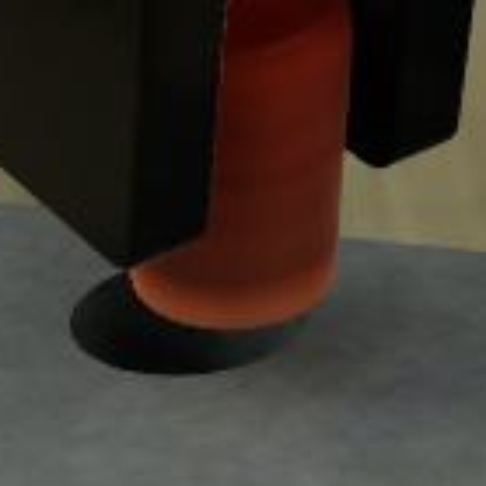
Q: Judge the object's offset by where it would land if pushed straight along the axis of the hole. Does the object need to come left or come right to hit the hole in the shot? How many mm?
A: Left, 3.7 mm
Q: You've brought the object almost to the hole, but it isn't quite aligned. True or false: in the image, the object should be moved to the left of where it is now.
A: True
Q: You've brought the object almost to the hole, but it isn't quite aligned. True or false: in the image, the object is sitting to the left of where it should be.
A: False
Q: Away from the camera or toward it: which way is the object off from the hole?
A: toward
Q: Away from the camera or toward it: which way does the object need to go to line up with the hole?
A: away
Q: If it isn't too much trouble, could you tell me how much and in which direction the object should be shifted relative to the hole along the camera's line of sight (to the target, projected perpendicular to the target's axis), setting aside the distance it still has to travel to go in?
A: 4.6 mm away from the camera
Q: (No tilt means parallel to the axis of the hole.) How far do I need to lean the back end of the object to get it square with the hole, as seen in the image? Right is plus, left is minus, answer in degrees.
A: -2°
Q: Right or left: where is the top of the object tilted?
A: right
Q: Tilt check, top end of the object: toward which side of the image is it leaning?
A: Right
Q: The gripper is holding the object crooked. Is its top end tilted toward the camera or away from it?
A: toward
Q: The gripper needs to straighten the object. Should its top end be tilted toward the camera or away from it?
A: away
